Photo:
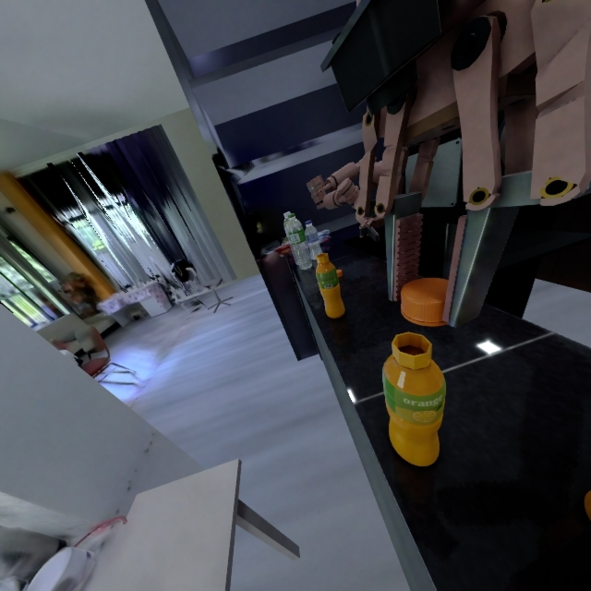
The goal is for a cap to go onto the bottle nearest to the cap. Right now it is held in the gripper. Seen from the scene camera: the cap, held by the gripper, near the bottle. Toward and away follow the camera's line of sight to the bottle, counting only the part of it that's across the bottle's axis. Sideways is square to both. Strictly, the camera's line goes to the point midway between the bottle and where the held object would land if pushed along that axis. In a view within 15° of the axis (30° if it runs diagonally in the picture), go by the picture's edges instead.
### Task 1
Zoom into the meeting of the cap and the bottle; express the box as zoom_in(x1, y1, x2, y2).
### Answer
zoom_in(370, 240, 510, 380)
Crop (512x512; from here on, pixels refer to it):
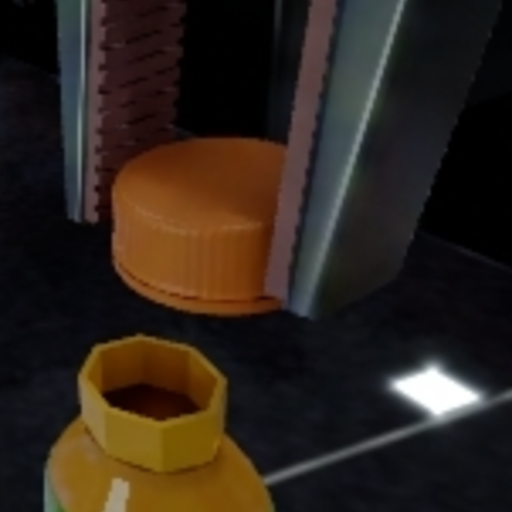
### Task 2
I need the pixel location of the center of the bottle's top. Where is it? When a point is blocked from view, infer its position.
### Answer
[149, 377]
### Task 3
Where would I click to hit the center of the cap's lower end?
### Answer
[213, 255]
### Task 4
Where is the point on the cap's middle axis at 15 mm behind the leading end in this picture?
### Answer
[211, 188]
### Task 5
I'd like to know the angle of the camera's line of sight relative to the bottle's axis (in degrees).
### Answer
45°
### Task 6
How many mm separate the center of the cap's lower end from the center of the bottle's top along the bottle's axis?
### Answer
32.1 mm
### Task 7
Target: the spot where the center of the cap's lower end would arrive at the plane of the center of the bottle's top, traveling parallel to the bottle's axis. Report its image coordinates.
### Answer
[208, 379]
